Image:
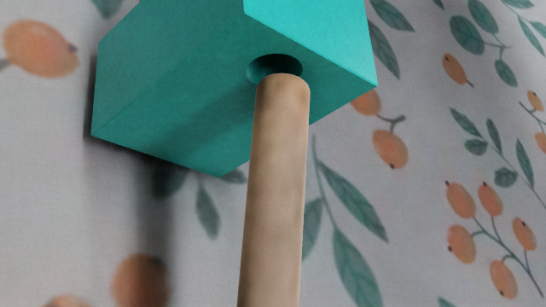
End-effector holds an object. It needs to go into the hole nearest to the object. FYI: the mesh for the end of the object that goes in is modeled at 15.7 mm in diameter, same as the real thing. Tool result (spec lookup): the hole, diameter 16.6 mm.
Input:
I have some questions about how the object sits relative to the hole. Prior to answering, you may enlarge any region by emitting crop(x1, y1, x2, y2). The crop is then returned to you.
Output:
crop(150, 50, 400, 300)
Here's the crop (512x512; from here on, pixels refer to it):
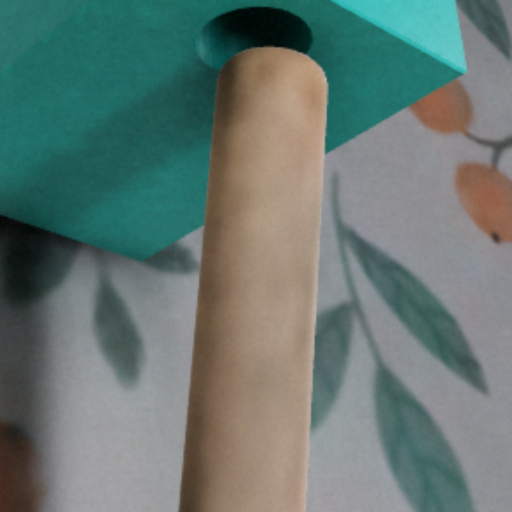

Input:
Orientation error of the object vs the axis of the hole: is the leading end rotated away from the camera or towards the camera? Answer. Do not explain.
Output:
towards

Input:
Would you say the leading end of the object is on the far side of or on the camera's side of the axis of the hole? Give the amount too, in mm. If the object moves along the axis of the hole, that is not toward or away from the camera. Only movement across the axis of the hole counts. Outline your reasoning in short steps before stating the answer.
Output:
Leading end at (274, 58), hole at (254, 42)
Gap along the axis ≈ 1.3 mm
Pushed straight in, it lands at (273, 51)
Its miss has a component of 10.2 px away from the camera
Scale that way ≈ 4.11 px/mm
Offset = 10.2 / 4.11 = 2.5 mm
Answer: far side, 2.5 mm

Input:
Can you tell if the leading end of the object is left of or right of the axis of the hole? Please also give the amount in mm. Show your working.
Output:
Leading end at (274, 58), hole at (254, 42)
Gap along the axis ≈ 1.3 mm
Pushed straight in, it lands at (273, 51)
Its miss has a component of 18.6 px right
Scale that way ≈ 7.0 px/mm
Offset = 18.6 / 7.0 = 2.7 mm
Answer: right, 2.7 mm

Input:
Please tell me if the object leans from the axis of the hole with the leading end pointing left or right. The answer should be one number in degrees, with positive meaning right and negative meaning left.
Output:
+8

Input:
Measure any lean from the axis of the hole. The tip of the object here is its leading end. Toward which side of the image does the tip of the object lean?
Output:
Right
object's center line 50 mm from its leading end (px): (250, 400)
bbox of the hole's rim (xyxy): [196, 6, 312, 76]
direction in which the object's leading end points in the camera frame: [0.07, -0.92, 0.38]
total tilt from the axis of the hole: 10°
